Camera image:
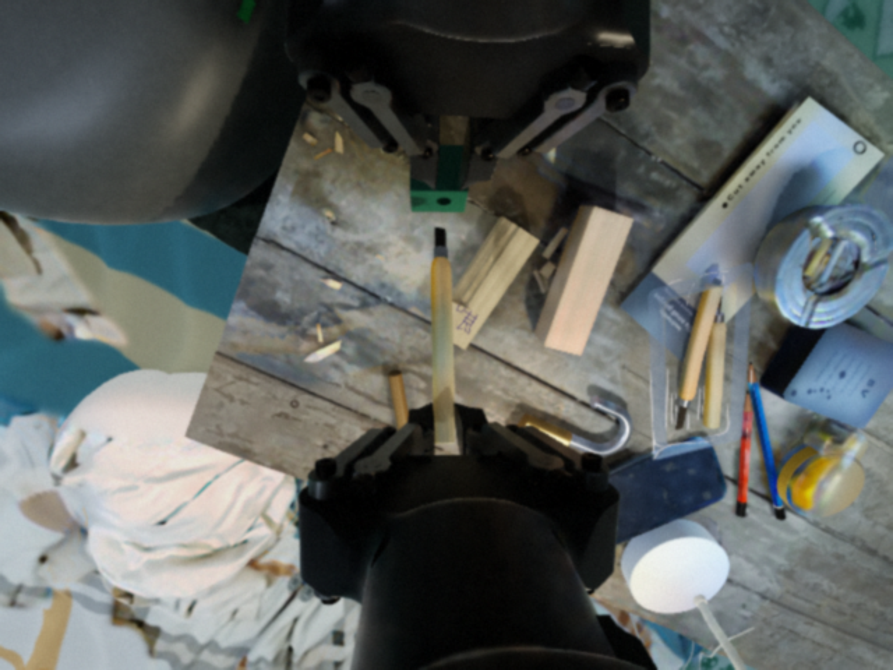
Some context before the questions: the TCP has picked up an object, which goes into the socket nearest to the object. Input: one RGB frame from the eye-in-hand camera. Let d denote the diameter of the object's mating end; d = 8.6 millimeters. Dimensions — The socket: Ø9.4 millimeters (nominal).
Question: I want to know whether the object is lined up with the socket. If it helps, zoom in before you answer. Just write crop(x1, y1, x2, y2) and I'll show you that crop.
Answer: crop(380, 140, 520, 280)
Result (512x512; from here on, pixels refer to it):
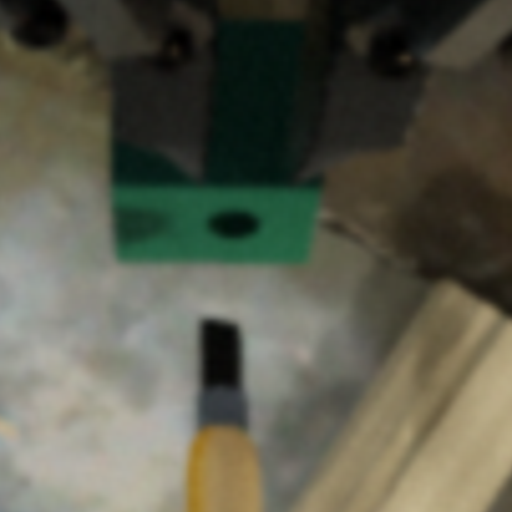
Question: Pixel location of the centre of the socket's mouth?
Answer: [233, 224]
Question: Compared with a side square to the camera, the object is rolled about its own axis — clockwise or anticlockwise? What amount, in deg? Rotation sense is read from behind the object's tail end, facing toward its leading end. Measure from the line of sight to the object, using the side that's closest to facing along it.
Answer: Hard to tell from this view: somewhere between 40° clockwise and 6° anticlockwise. A closer look or another angle would help.
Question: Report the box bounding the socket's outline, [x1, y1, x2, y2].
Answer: [206, 210, 261, 238]
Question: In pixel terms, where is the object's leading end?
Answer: [219, 319]
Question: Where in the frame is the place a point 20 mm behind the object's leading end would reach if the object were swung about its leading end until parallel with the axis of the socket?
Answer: [221, 432]
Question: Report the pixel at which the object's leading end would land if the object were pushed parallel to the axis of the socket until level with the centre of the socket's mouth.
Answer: [218, 217]
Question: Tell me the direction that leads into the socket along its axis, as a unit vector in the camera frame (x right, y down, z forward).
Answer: [-0.01, -0.98, 0.19]
